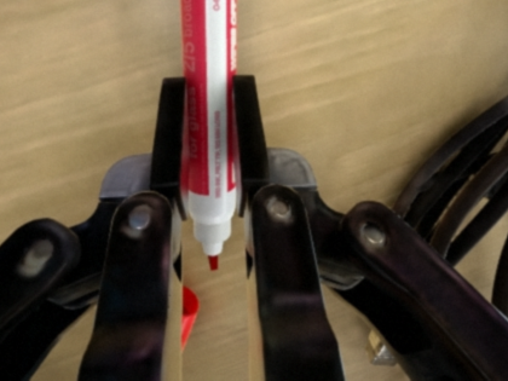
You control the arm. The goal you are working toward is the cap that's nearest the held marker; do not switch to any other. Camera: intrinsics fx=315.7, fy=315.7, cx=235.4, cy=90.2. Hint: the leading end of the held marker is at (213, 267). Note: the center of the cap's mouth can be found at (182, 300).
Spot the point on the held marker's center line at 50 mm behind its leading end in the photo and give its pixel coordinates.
(211, 131)
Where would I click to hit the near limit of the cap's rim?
(176, 312)
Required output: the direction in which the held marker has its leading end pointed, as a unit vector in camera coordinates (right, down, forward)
[0.01, 0.99, 0.14]
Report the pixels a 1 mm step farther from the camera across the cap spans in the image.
1.9
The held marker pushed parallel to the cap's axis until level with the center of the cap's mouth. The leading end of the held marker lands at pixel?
(180, 338)
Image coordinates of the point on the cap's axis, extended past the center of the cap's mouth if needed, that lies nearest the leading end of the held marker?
(211, 237)
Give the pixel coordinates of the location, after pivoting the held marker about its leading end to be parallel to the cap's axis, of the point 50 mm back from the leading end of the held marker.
(272, 142)
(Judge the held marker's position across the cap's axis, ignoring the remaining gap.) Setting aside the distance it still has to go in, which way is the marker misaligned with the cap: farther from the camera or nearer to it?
Nearer
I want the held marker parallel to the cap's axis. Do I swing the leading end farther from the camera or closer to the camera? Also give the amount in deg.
Closer, 6 degrees
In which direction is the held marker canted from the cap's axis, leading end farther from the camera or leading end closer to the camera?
Farther
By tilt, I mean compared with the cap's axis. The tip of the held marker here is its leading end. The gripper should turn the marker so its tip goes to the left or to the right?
So the tip goes to the left.
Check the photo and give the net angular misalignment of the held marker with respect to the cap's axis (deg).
24 degrees
